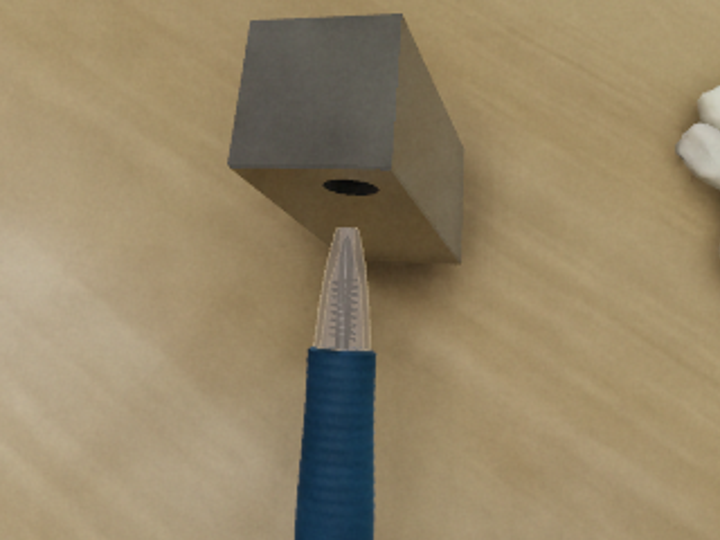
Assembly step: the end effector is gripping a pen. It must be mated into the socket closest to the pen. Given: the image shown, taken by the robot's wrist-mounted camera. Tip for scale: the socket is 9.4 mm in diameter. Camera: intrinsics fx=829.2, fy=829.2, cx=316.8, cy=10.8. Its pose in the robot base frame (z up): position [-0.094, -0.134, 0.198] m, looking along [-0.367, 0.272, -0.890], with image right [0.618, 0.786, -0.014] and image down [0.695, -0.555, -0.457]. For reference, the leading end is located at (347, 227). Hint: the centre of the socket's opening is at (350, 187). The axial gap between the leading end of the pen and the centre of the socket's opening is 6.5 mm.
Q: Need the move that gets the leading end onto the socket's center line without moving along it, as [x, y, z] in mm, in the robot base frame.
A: [0.0, 0.0, 0.3]
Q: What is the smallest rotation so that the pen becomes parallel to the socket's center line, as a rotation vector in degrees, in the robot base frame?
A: [-7, -7, -3]
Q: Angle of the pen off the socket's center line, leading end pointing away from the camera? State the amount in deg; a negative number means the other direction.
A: -9
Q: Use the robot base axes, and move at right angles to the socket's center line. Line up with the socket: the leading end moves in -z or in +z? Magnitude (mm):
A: 0 mm
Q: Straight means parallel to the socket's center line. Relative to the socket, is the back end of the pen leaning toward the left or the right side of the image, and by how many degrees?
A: Toward the right side, 3 degrees
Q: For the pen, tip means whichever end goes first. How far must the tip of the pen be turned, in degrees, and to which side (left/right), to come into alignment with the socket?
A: 3 degrees, right
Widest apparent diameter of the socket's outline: 57 px
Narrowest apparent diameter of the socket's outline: 15 px
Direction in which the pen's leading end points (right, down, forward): [0.05, -0.95, 0.30]
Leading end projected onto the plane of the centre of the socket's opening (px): (351, 188)
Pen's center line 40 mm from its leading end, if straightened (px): (322, 512)
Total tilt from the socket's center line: 10°
